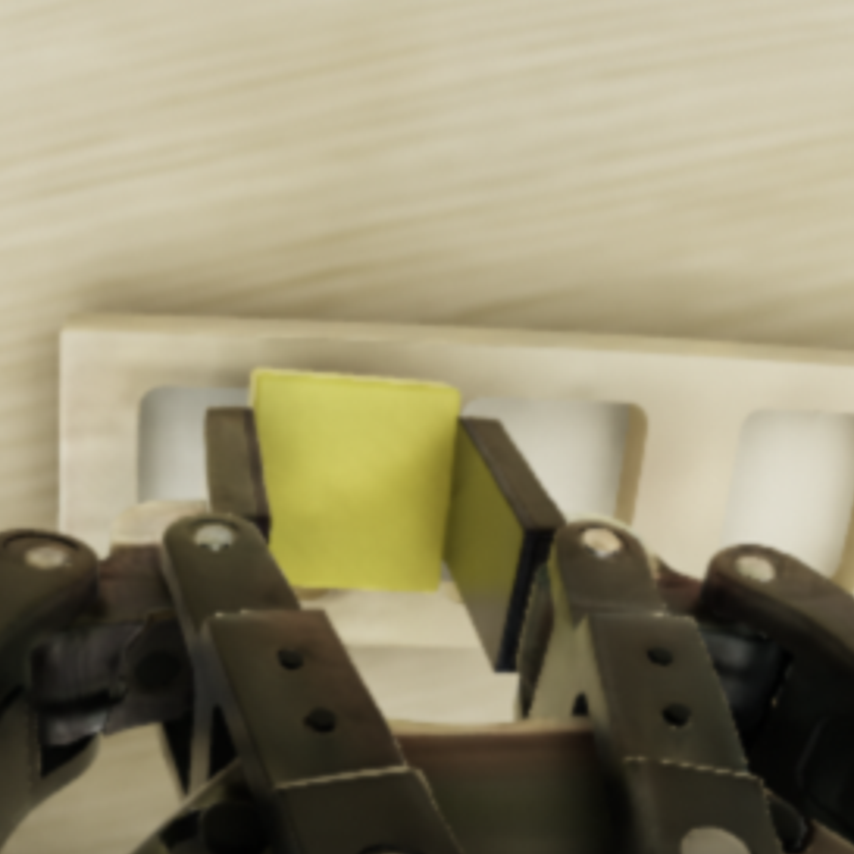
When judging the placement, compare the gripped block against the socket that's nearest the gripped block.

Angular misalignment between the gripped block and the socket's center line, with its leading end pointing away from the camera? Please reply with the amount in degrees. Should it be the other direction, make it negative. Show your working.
Leading end at (339, 474)
10 mm back along its center line: (351, 486)
If it were straight, that would be at (349, 496)
The difference has a component of 9.1 px nearer to the camera
At about 6.35 px/mm, that's 9.1 / 6.35 = 1.4 mm
Its tail end leans asin(1.4 / 10) = 8° that way, so its leading end points further from the camera
So: 8
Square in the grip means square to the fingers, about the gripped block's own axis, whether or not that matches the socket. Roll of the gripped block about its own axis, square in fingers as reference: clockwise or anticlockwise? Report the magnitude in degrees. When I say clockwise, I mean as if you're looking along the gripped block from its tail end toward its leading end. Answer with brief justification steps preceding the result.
Across its leading end, its midline runs from (330, 571) to (349, 374)
Square in the fingers, that would run from (334, 571) to (345, 373)
So it's rolled about 2° clockwise
So: clockwise, 2°
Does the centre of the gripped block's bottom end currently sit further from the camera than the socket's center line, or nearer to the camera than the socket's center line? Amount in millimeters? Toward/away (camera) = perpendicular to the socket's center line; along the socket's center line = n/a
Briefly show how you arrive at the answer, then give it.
Leading end at (339, 474), socket at (239, 497)
Gap along the axis ≈ 7.0 mm
Pushed straight in, it lands at (333, 459)
Its miss has a component of 10.2 px nearer to the camera
Scale that way ≈ 5.85 px/mm
Offset = 10.2 / 5.85 = 1.7 mm
So: nearer, 1.7 mm
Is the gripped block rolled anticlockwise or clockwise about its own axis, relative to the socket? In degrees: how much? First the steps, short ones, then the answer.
Across its leading end, its midline runs from (330, 571) to (349, 374)
Matched to the socket, that would run from (333, 571) to (345, 373)
So it's rolled about 2° clockwise
So: clockwise, 2°
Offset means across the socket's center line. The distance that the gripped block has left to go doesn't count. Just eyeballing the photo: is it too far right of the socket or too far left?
It's too far right.
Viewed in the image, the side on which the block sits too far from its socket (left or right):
Right
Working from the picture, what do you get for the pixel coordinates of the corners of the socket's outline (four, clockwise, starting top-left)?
(138, 384), (351, 392), (332, 601), (132, 596)
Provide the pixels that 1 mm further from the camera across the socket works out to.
5.8
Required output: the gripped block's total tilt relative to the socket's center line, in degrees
9°
